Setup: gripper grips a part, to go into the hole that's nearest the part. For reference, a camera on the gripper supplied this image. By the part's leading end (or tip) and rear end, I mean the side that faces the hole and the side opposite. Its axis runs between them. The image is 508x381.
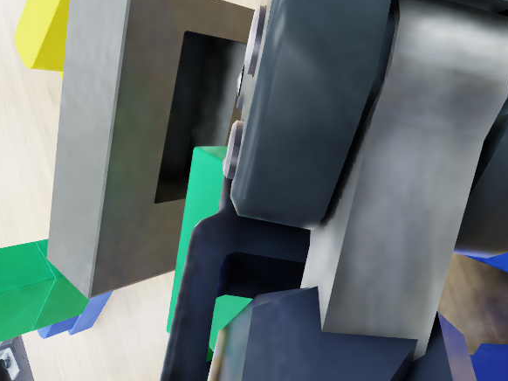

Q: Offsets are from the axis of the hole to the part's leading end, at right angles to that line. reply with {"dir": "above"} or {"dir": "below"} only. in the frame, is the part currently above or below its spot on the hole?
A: {"dir": "below"}

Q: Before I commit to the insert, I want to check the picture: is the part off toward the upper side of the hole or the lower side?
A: It's off toward the lower side in the picture.

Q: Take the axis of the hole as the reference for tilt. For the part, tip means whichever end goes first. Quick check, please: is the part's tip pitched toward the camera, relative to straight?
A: No

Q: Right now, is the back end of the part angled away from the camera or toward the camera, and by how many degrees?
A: Toward the camera, 7.6 degrees

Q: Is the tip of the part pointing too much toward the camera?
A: No

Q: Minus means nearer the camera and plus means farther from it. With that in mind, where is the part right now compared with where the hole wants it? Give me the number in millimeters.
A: -4 mm

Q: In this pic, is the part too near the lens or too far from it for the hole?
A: Too near
